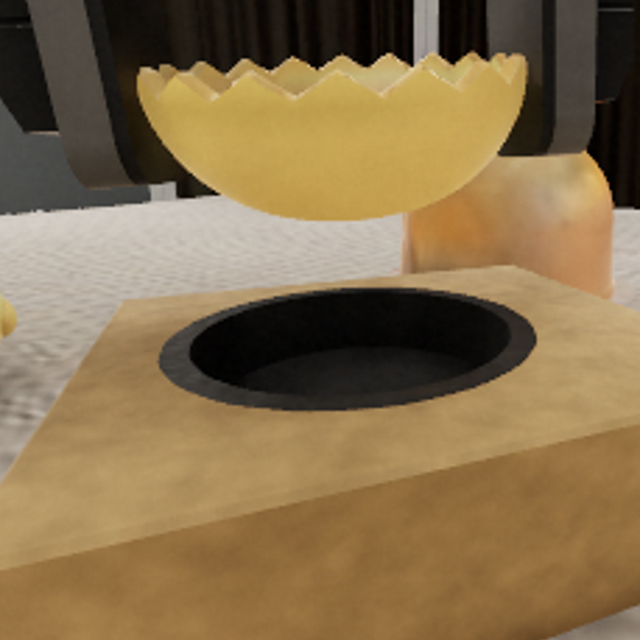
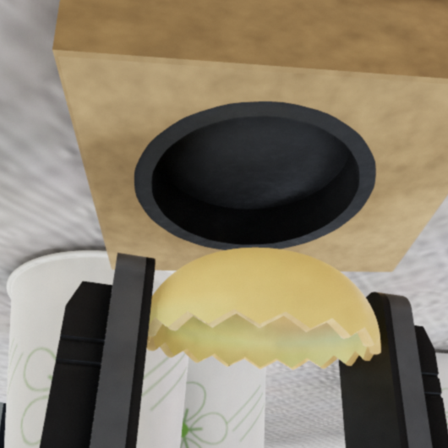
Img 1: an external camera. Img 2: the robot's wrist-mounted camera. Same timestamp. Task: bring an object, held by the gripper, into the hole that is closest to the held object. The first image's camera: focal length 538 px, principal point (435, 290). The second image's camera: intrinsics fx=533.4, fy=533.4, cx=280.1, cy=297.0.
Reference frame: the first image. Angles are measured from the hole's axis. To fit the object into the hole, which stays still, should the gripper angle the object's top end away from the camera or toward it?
Angle the top end 11 degrees away from the camera.
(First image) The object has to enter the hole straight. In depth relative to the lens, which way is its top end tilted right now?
Toward the lens
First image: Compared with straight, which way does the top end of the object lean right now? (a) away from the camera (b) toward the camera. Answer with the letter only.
b
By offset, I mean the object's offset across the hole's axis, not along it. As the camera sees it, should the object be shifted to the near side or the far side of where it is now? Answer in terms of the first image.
the near side
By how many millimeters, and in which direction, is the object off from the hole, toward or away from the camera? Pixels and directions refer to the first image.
0.7 mm away from the camera
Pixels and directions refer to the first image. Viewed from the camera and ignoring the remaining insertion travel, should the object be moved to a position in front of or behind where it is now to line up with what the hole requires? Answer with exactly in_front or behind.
in_front
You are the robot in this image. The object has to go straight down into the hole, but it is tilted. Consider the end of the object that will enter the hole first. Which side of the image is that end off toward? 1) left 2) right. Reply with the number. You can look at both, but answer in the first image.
2
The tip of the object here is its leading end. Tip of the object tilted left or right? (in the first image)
Right
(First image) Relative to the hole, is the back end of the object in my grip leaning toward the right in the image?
No
